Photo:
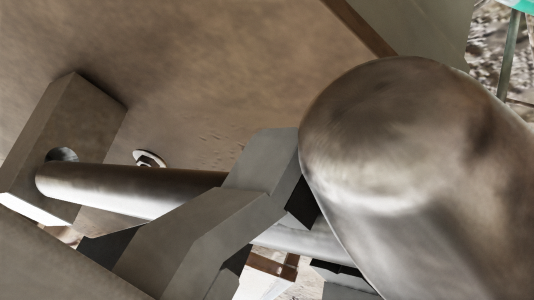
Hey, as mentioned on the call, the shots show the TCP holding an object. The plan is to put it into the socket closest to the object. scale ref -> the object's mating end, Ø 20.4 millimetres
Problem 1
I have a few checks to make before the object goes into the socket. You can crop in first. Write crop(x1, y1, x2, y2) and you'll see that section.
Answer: crop(0, 90, 170, 260)
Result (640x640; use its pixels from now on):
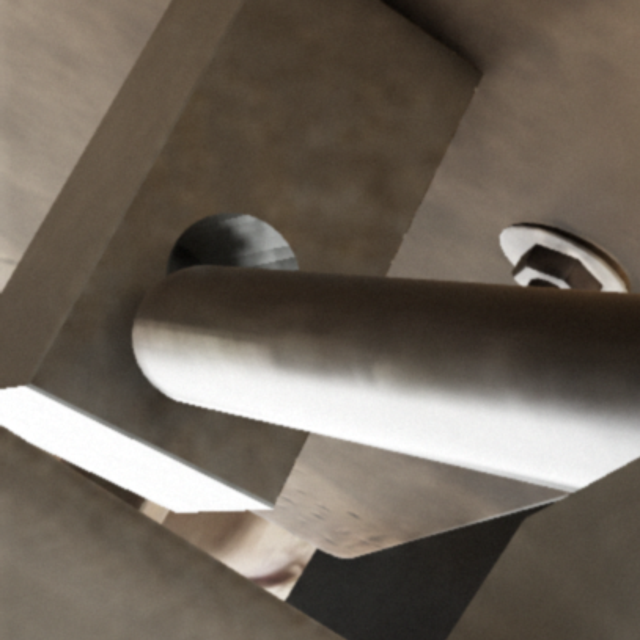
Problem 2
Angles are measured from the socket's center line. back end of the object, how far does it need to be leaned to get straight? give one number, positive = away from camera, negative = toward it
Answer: +7°
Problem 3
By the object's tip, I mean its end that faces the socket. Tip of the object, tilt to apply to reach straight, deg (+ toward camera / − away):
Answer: 7°
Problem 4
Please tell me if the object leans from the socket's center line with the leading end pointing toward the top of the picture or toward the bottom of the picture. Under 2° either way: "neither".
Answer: up
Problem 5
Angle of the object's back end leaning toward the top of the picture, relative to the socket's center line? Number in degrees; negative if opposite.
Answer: -6
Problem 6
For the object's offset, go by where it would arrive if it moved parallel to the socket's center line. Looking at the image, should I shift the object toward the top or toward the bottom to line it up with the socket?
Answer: Shift it toward the top of the image.
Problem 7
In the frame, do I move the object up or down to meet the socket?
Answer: up
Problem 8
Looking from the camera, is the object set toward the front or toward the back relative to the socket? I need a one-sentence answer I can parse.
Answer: It is set toward the front.
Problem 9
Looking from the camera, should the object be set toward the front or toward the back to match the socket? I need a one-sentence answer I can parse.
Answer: It should be set toward the back.
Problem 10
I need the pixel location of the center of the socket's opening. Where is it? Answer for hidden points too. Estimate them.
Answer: (234, 280)
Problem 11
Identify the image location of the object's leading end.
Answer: (204, 334)
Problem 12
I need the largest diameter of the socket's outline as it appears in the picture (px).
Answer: 138 px
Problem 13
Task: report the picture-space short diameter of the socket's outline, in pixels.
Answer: 130 px
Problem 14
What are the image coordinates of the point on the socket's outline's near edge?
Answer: (167, 292)
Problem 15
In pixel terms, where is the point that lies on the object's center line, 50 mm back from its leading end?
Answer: (341, 354)
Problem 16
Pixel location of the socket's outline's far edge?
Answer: (299, 268)
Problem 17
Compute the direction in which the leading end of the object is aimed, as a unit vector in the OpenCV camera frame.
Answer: [-0.65, -0.01, 0.76]
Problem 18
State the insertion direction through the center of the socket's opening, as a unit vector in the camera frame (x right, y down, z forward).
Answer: [-0.72, 0.12, 0.68]
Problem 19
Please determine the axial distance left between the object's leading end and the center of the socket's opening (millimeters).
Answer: 17.1 mm
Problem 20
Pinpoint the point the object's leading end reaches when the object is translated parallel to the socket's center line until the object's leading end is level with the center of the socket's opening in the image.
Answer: (153, 343)
